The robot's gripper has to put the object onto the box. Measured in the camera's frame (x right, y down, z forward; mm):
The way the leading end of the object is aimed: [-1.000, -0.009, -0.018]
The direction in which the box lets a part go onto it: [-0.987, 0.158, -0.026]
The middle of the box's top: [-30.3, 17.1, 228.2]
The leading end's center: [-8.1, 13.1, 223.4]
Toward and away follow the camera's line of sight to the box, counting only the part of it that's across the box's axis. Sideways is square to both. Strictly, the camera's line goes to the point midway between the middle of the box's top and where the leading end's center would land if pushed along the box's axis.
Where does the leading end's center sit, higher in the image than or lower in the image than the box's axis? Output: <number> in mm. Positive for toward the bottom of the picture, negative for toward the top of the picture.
-0.1

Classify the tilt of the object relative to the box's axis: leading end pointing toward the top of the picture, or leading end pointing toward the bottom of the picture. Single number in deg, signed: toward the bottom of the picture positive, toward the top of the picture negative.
-10

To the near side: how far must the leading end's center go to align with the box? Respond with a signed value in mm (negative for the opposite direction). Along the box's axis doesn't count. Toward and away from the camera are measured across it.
-5.4
